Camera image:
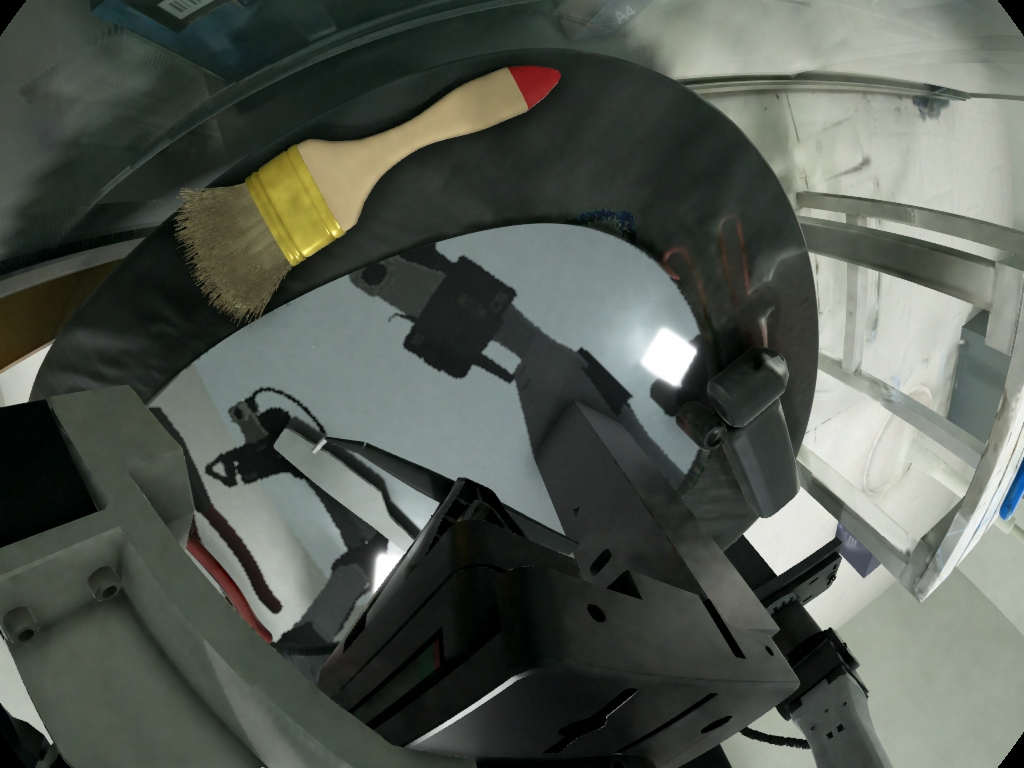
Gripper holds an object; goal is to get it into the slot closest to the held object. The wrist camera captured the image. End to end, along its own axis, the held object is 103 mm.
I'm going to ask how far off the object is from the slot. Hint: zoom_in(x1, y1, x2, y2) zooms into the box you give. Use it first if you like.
zoom_in(510, 480, 670, 640)
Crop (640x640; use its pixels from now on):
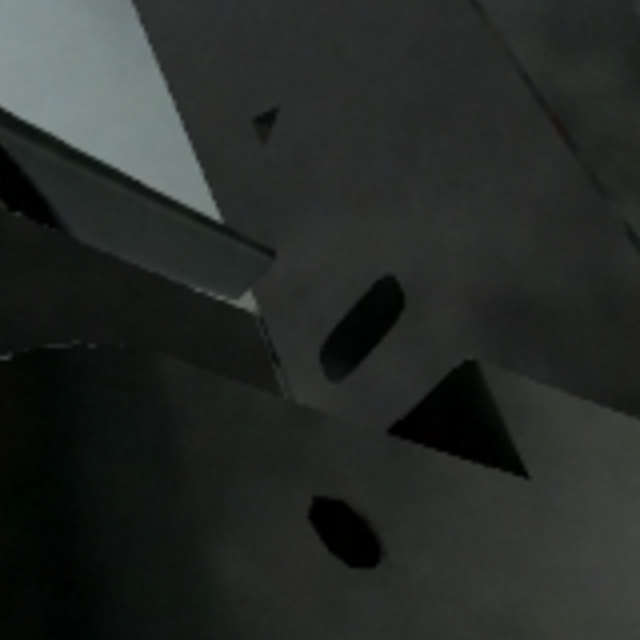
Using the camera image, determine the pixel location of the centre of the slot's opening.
[361, 329]
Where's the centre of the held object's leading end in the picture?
[253, 276]
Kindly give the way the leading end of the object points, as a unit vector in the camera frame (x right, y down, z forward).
[0.80, 0.50, 0.33]
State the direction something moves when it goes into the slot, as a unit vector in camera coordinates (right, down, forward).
[0.84, 0.41, 0.35]
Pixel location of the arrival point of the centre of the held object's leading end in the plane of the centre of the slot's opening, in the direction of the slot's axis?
[348, 301]
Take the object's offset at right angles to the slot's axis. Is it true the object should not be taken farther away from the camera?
Yes
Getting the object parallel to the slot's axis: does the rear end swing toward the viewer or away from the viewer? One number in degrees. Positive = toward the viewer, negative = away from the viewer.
-1
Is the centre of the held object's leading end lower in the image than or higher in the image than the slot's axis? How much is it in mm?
2.4 mm higher
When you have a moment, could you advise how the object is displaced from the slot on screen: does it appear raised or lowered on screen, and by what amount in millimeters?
Raised, 2.4 mm
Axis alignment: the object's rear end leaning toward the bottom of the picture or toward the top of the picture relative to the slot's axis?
up
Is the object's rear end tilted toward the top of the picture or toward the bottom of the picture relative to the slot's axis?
up
